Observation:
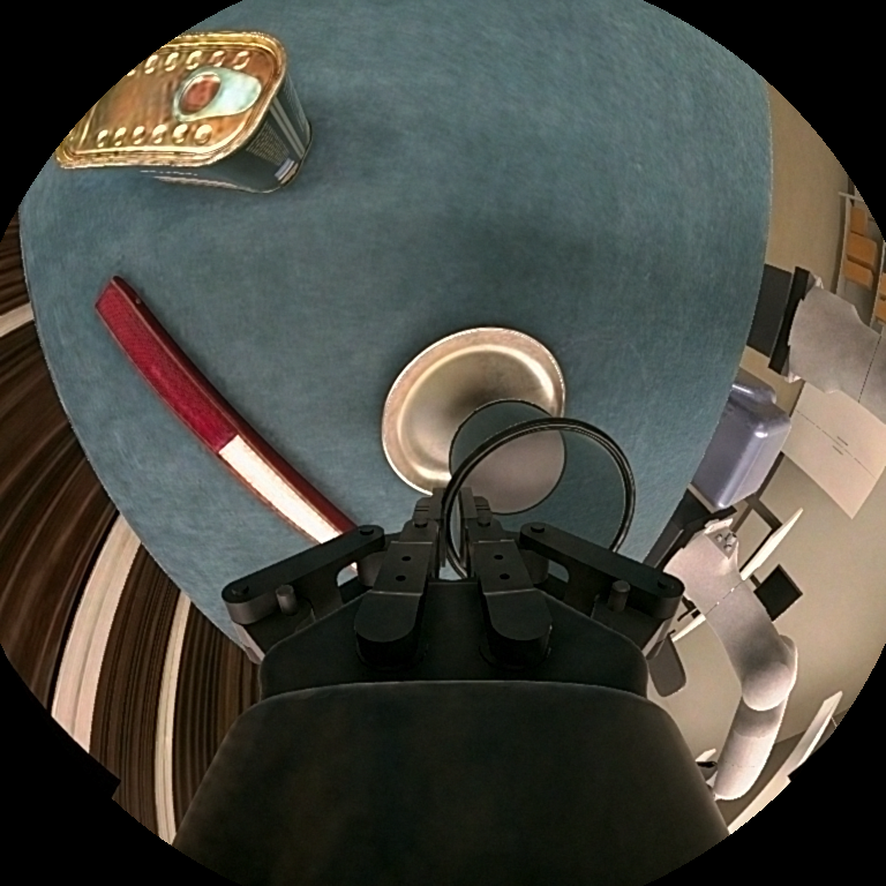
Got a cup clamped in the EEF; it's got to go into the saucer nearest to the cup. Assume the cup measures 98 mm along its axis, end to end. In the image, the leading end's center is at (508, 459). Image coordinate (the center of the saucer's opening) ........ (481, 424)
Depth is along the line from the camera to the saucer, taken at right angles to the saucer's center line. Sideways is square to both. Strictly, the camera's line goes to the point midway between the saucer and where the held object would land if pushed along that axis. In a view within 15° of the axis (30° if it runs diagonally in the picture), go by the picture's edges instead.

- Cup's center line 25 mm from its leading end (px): (516, 470)
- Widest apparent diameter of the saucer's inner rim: 187 px
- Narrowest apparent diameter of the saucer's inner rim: 151 px
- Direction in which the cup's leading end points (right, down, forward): [0.00, -0.25, 0.97]
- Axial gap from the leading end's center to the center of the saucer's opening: 22 mm
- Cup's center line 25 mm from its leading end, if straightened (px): (523, 481)
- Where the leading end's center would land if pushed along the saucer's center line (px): (497, 441)
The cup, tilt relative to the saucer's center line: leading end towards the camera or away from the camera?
Away
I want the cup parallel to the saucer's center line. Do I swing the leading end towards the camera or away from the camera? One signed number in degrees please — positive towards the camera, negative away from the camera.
25
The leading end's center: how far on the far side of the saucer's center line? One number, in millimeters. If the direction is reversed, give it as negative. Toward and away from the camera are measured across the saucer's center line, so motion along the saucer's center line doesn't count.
22
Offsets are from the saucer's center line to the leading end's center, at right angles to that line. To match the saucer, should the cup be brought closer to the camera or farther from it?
Closer
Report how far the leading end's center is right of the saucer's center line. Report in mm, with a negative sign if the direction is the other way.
2
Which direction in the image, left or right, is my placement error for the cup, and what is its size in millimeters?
Right, 2 mm
